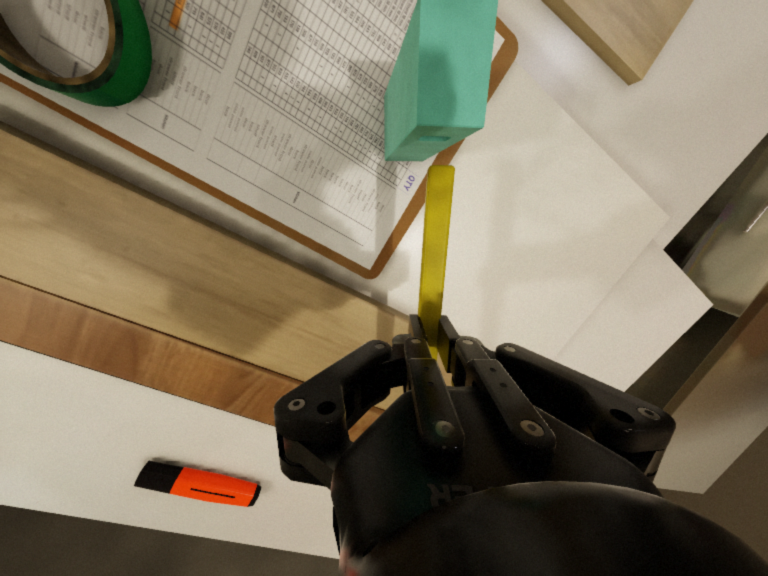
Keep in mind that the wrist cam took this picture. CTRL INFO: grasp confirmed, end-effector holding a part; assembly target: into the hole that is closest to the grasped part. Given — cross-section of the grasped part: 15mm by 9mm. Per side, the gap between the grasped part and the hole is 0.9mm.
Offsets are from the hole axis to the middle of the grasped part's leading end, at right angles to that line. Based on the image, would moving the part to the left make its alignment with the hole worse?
No
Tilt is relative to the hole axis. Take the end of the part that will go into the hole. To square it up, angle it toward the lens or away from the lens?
Toward the lens
